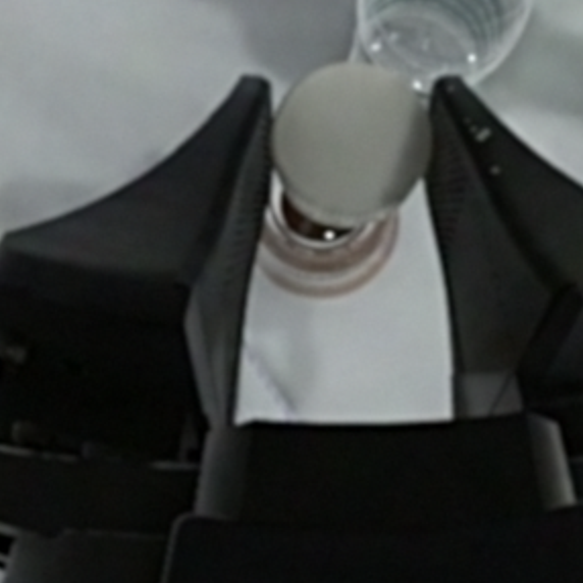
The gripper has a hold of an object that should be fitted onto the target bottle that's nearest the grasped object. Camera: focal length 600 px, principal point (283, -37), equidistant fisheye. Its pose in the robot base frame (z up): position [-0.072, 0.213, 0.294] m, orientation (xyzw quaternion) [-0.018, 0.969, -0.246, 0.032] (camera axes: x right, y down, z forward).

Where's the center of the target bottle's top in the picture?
(322, 195)
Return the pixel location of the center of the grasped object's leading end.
(348, 154)
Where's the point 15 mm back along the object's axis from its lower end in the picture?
(351, 135)
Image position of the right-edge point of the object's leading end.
(422, 150)
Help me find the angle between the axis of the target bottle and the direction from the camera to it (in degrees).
6°
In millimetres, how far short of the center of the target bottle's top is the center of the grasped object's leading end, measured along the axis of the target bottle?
Can't tell exactly when looking along the axis: probably 0 to 9 mm. A look from the side would help.
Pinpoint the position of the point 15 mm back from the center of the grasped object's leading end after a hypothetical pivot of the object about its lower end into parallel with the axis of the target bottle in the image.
(352, 140)
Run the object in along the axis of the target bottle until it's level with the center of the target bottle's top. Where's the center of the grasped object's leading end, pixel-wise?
(348, 156)
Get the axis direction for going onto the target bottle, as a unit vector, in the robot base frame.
[0.00, 0.00, -1.00]
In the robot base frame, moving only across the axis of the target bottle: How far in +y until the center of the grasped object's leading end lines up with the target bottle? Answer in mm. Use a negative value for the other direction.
9
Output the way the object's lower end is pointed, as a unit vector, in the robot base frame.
[-0.01, 0.07, -1.00]
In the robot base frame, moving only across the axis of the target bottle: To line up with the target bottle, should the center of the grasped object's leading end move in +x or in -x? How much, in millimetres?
+x, 5 mm
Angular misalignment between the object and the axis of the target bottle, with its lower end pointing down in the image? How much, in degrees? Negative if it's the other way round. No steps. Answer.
4
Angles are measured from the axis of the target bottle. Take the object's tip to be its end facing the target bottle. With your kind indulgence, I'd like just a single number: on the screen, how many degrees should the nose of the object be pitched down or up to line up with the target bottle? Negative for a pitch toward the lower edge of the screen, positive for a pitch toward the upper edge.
+4°
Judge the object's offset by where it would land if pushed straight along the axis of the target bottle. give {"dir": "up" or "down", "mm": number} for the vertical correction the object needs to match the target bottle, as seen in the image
{"dir": "down", "mm": 8}
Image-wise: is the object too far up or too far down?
Too far up
